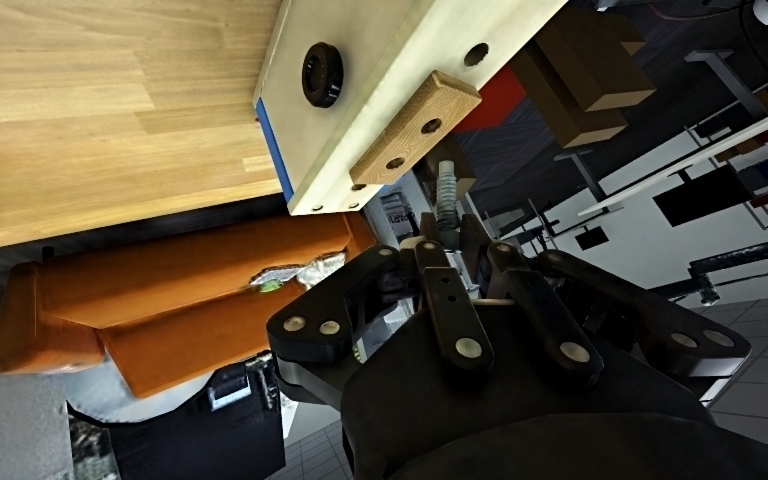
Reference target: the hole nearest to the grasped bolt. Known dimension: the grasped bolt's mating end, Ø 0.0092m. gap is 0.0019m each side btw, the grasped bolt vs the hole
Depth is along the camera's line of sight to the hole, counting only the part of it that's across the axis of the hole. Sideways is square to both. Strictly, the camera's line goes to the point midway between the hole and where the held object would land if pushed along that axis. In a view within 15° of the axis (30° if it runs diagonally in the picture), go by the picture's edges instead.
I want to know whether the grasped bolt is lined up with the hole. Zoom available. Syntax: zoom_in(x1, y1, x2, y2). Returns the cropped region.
zoom_in(400, 80, 530, 210)
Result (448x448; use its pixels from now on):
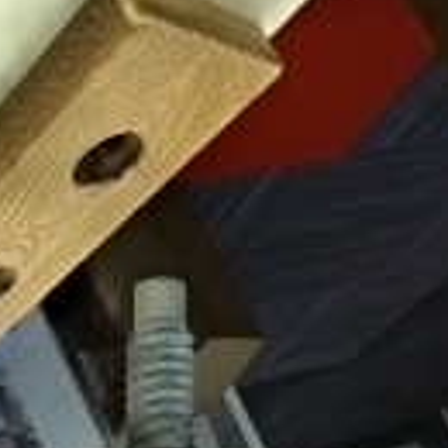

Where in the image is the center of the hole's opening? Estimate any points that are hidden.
x=108, y=161

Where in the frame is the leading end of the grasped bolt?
x=159, y=286

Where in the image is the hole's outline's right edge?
x=143, y=140

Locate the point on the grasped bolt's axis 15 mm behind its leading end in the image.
x=159, y=371

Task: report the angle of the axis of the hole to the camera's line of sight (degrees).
61

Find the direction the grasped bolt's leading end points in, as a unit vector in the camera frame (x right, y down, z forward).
[0.03, -0.98, 0.18]

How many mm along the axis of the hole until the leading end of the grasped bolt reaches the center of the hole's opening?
25 mm

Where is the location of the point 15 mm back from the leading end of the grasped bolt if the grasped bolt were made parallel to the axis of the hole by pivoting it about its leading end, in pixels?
x=197, y=362

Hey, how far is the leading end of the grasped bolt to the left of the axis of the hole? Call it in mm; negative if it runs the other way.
2

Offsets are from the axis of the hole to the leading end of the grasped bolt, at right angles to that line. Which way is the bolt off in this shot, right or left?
It's off to the left.

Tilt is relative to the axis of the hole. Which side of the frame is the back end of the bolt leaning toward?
Left

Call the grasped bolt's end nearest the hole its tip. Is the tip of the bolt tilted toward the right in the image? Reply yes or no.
yes
